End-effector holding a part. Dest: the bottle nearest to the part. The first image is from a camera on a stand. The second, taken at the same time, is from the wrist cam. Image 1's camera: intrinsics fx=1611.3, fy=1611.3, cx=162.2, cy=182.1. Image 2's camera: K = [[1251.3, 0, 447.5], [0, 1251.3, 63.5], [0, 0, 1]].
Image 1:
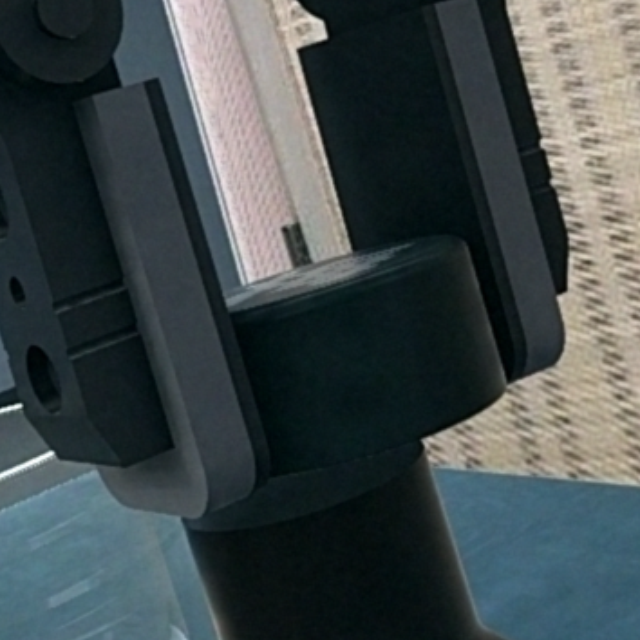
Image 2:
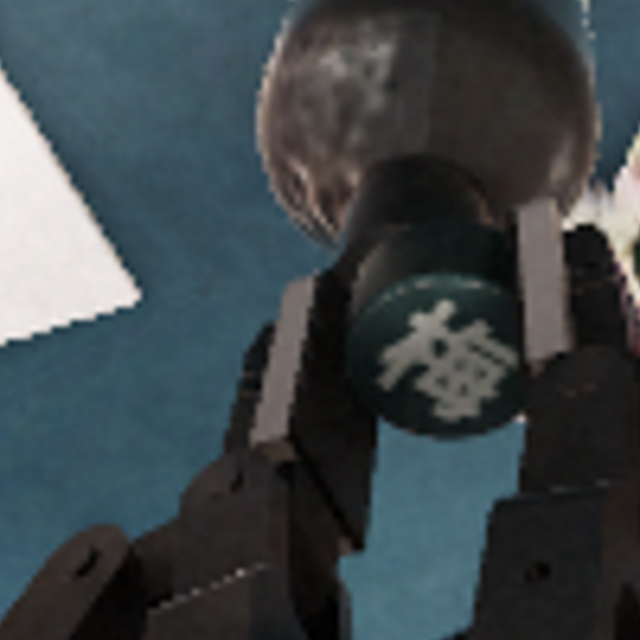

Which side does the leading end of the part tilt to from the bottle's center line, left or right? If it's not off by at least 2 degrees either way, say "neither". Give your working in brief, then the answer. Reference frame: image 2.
Leading end at (449, 300)
10 mm back along its center line: (448, 341)
If it were straight, that would be at (446, 343)
The difference has a component of 1.5 px right
At about 6.83 px/mm, that's 1.5 / 6.83 = 0.2 mm
Its back end leans asin(0.2 / 10) = 1° that way, so its leading end points left
Answer: neither

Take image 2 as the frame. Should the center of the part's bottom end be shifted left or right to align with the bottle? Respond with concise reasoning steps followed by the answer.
Leading end at (449, 300), bottle at (409, 287)
Gap along the axis ≈ 3.1 mm
Pushed straight on, it lands at (450, 288)
Its miss has a component of 40.7 px right
Scale that way ≈ 6.42 px/mm
Offset = 40.7 / 6.42 = 6.3 mm
Answer: left

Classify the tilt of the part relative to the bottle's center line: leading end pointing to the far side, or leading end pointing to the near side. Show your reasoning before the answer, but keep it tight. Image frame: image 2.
If it were straight, the part would be seen about 38° from end-on
It's seen about 36° from end-on
Its back end leans 38 - 36 = 2° to the near side, so its leading end points to the far side
Answer: far side
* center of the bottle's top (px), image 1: (301, 480)
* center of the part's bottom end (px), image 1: (354, 427)
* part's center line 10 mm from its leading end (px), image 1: (324, 326)
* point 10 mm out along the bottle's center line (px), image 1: (269, 380)
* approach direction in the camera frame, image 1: [0.31, 0.95, 0.05]
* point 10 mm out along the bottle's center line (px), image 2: (404, 328)
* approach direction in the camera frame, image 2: [0.05, -0.45, 0.89]
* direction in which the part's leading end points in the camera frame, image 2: [0.02, -0.42, 0.91]
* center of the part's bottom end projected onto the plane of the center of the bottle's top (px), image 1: (364, 458)

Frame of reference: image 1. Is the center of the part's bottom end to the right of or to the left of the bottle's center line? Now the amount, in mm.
6.3 mm right

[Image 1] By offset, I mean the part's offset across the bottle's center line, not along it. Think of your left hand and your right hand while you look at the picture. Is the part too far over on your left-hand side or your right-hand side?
It's too far over on the right-hand side.
